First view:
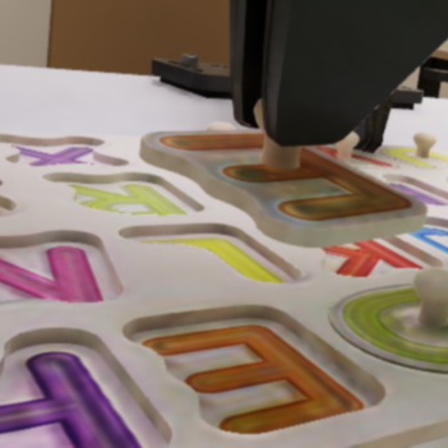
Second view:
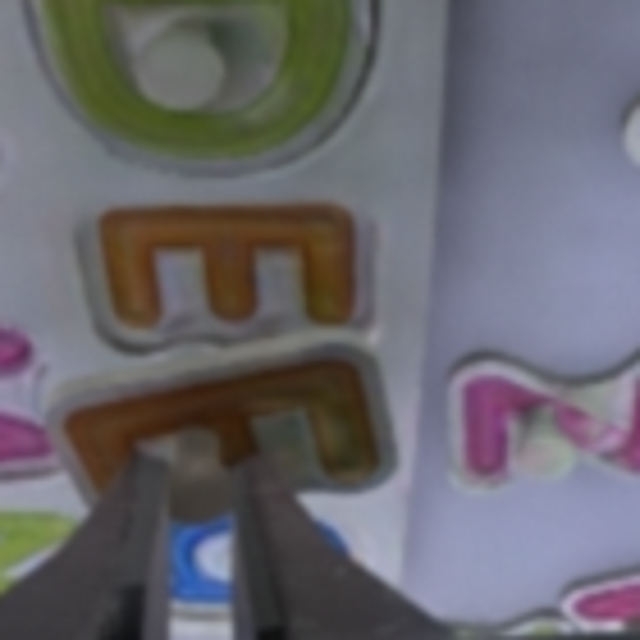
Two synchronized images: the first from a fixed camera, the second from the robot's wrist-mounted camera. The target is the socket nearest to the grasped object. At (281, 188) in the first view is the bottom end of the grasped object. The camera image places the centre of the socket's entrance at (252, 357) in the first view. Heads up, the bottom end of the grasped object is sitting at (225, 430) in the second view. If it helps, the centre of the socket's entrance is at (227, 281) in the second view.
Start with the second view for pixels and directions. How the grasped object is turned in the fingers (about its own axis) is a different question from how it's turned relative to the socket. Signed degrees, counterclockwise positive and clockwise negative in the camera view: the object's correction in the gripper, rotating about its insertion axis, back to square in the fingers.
-15°

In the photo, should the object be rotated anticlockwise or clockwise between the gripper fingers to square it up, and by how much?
It should be rotated 15° clockwise between the fingers.

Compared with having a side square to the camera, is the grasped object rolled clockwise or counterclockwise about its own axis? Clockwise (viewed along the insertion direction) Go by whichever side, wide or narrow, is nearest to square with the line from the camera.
counterclockwise

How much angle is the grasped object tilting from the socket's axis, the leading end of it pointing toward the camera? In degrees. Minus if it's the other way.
0

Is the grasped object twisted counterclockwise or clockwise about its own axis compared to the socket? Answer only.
counterclockwise

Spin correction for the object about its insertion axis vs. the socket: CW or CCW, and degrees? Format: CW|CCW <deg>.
CW 9

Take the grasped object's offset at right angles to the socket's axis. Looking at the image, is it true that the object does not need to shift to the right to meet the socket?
Yes

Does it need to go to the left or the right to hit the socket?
left
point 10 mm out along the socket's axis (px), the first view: (258, 303)
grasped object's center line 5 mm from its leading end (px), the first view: (286, 160)
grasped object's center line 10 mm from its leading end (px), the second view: (227, 488)
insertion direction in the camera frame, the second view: [0.11, -0.73, 0.68]
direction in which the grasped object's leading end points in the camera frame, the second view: [0.01, -0.73, 0.69]
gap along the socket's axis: 31 mm
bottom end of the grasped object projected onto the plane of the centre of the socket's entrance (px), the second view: (240, 279)
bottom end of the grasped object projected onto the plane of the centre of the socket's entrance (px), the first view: (259, 362)

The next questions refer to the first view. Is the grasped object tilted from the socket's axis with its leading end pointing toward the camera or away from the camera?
away

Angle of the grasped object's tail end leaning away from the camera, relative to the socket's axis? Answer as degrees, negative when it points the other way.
-5

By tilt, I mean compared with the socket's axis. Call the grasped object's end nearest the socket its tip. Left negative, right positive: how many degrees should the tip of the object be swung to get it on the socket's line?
3°
